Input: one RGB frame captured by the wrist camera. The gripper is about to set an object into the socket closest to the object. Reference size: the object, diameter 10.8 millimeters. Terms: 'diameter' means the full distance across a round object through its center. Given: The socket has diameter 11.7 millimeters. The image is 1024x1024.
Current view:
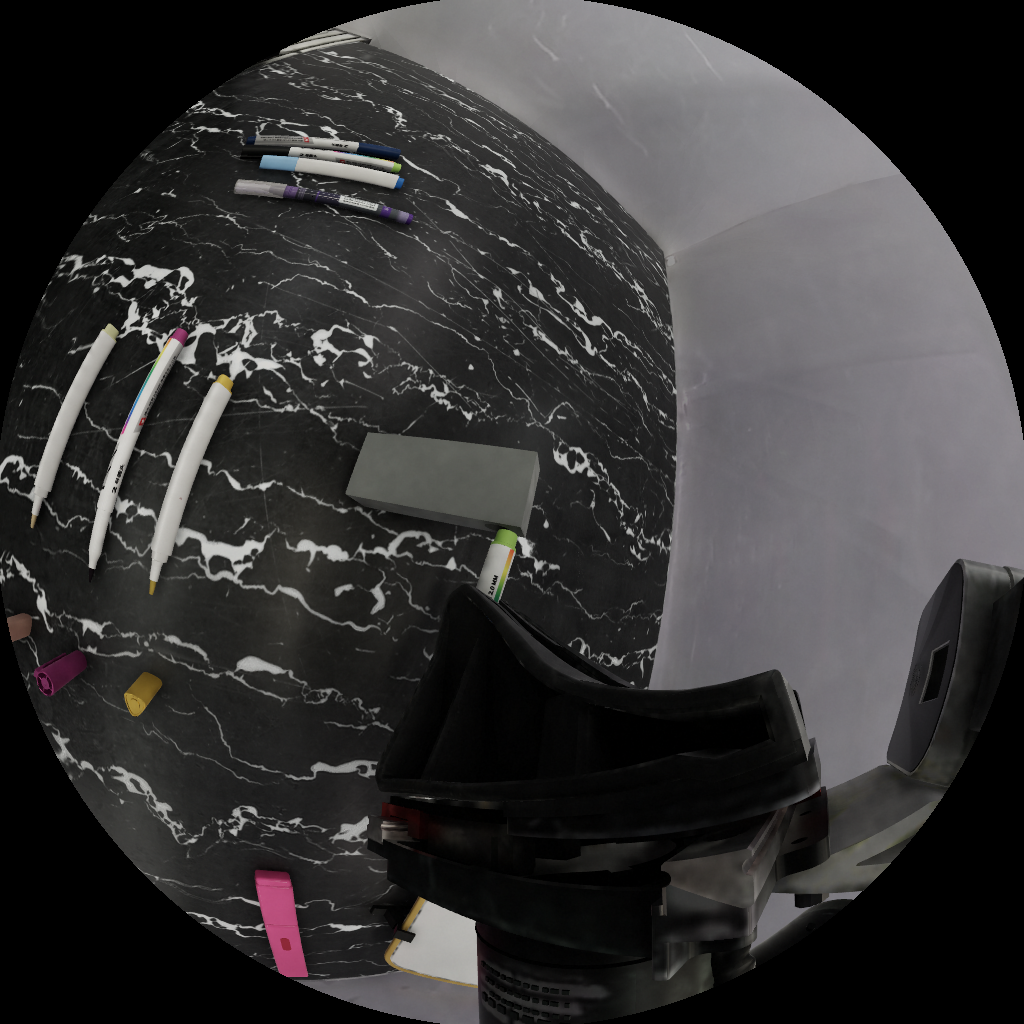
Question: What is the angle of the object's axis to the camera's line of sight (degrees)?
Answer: 68°
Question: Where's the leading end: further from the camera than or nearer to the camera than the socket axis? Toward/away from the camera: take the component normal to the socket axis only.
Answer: Nearer
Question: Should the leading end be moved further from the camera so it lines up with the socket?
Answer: Yes
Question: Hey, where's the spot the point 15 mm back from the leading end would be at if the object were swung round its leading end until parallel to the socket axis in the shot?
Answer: (500, 568)
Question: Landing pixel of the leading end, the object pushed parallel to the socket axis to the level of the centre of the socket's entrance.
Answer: (509, 526)
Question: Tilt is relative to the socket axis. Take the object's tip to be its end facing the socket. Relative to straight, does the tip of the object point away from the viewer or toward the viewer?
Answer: away
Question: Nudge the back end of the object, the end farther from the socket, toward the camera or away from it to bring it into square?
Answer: Away from it
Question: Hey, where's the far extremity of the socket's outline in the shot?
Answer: (496, 530)
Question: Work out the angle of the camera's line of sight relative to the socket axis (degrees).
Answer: 77°
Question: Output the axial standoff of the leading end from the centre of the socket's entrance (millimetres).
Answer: 3.2 mm
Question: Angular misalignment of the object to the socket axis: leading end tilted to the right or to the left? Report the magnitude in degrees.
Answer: Right, 5°
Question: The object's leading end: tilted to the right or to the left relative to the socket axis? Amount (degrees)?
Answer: Right, 5°
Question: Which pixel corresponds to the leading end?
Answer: (507, 533)
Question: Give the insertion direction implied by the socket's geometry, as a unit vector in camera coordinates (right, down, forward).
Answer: [0.22, -0.94, 0.27]
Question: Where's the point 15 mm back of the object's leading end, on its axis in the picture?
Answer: (497, 565)
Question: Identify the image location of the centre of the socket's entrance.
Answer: (496, 528)
